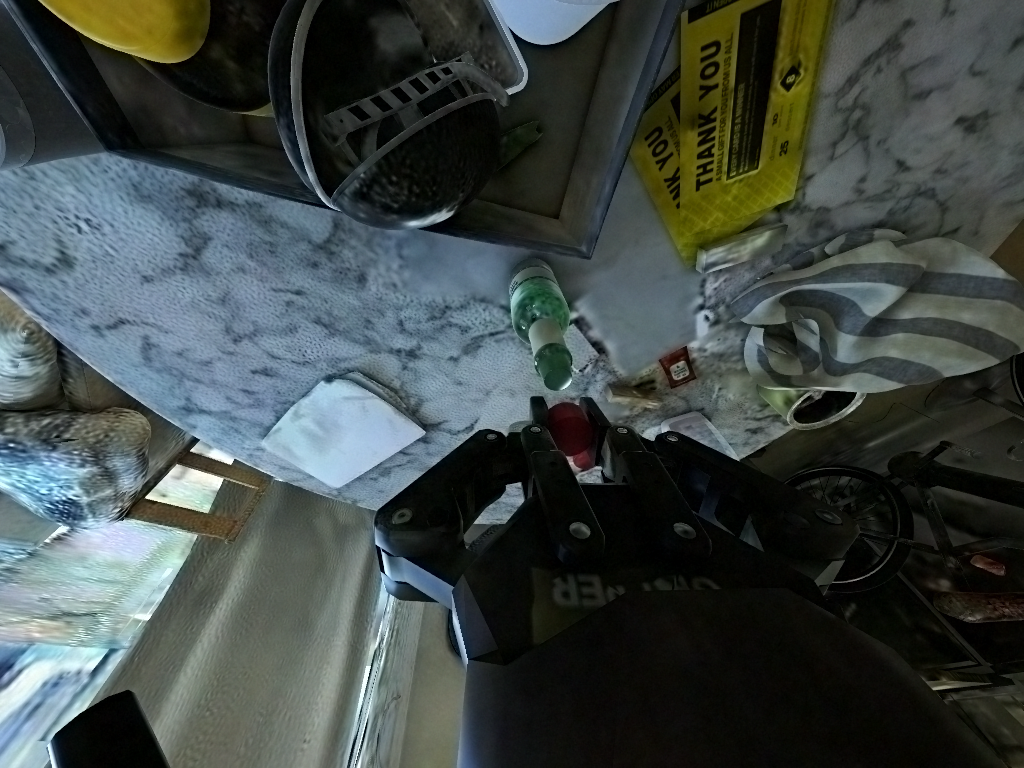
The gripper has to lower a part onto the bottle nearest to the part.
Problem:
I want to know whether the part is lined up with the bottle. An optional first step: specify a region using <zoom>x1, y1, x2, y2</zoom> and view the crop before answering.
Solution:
<zoom>490, 350, 610, 470</zoom>
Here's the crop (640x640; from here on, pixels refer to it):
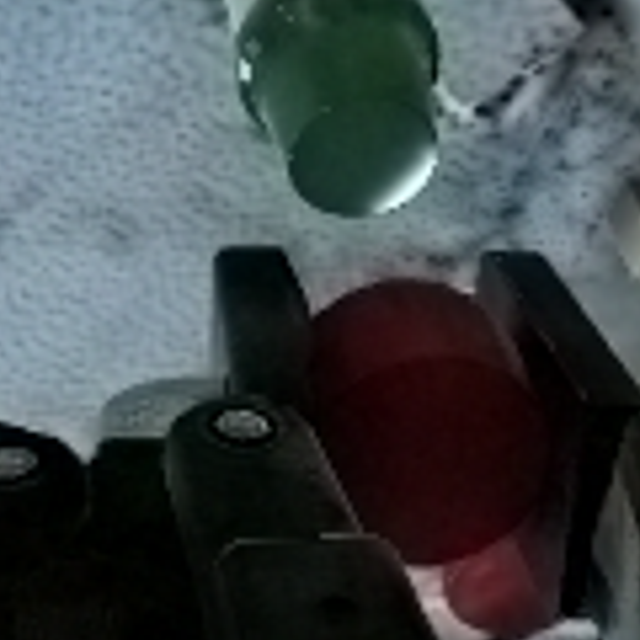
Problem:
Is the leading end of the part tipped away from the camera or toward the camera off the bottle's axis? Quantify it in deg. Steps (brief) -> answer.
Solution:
Leading end at (397, 379)
10 mm back along its center line: (415, 437)
If it were straight, that would be at (417, 455)
The difference has a component of 16.4 px toward the camera
At about 7.09 px/mm, that's 16.4 / 7.09 = 2.3 mm
Its back end leans asin(2.3 / 10) = 13° that way, so its leading end points away from the camera
So: 13° away
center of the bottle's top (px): (363, 159)
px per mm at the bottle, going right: 8.7
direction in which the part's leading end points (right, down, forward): [0.00, -0.43, 0.90]
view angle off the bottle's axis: 39°
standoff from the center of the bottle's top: 34.4 mm
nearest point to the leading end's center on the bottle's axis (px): (420, 371)
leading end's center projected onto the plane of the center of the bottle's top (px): (343, 167)
